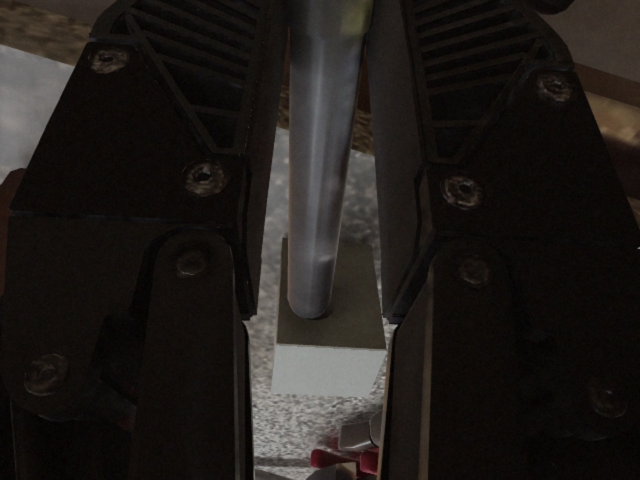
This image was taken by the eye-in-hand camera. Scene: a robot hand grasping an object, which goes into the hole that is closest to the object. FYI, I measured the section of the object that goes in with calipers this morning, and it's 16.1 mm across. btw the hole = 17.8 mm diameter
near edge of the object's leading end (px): (305, 319)
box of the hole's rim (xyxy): [291, 284, 336, 320]
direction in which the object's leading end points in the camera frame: [-0.06, 0.71, 0.70]
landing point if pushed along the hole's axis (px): (306, 313)
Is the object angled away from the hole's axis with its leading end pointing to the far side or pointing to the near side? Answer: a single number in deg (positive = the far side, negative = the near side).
1
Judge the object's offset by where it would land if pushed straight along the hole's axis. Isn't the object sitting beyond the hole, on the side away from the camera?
No
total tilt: 4 degrees
